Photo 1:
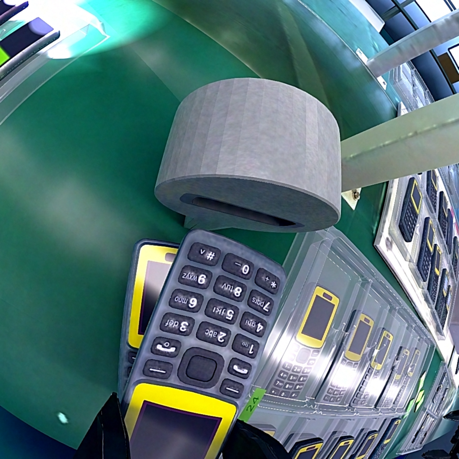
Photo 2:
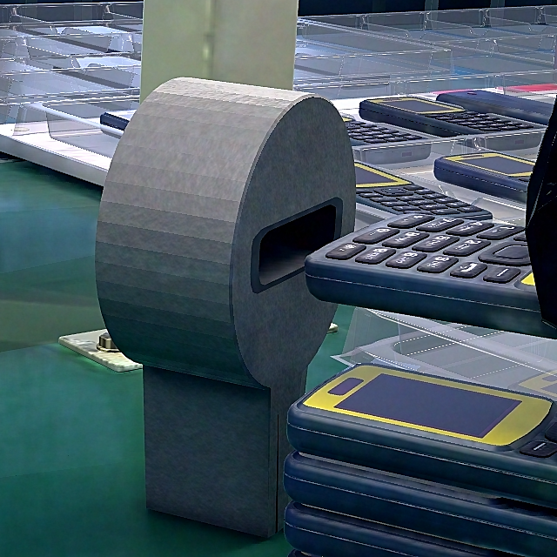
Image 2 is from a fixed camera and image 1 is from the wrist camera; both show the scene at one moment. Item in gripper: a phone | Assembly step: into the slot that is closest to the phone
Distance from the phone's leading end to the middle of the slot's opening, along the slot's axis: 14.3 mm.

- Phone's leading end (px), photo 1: x=241, y=245
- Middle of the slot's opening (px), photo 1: x=246, y=213
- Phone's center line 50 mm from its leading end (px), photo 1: x=200, y=357
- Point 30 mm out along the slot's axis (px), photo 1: x=236, y=282
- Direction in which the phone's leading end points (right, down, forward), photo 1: [0.33, -0.88, 0.34]
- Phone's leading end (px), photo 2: x=347, y=251
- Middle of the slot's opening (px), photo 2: x=298, y=243
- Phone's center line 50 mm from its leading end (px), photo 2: x=507, y=274
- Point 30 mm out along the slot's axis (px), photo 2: x=402, y=260
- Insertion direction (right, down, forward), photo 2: [-0.90, -0.16, 0.40]
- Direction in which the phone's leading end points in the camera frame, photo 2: [-0.77, -0.12, 0.63]
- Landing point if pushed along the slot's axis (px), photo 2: x=298, y=243
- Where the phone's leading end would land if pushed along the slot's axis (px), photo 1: x=245, y=213
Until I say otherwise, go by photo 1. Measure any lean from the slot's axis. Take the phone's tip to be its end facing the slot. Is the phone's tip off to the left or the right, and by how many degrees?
The right, 11°
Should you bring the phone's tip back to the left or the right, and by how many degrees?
The left, 11°
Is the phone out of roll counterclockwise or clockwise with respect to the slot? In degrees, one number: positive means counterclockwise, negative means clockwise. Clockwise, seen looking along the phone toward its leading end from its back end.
7
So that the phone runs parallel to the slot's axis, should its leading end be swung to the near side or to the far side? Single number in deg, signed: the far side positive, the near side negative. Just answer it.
-11
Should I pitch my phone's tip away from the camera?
No.
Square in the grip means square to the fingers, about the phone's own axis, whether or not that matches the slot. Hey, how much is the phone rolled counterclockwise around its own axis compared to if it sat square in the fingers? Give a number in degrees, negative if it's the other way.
9
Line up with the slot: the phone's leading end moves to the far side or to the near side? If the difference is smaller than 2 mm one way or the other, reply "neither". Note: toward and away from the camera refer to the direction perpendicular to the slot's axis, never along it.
neither
